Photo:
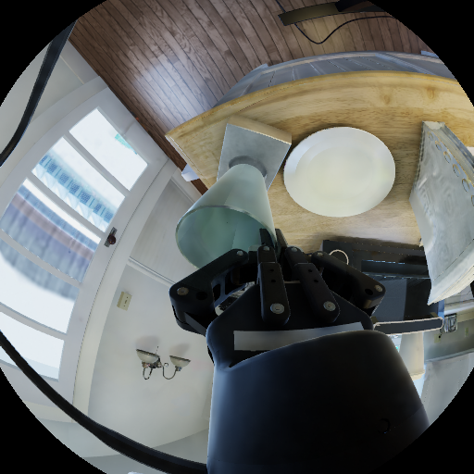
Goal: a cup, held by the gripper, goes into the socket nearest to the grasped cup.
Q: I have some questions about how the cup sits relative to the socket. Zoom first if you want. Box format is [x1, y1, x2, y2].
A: [140, 120, 350, 330]
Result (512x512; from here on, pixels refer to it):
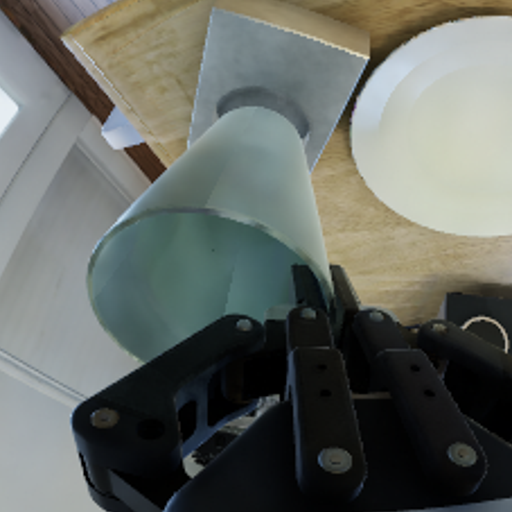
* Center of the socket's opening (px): (260, 126)
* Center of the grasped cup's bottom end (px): (254, 151)
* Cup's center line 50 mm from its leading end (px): (241, 197)
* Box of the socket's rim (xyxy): [212, 86, 309, 161]
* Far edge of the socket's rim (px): (250, 159)
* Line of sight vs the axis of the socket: 41.9°
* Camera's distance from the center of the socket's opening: 27.0 cm
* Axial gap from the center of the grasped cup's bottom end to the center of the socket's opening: 20.0 mm
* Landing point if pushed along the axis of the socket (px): (261, 128)
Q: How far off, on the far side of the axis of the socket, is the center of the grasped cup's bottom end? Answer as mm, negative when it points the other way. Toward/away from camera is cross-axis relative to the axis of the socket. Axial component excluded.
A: 1.2
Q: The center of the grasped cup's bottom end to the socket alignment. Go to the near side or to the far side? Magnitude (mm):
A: Near side, 1.2 mm
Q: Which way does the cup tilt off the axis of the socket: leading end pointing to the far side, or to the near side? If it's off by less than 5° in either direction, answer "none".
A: Far side
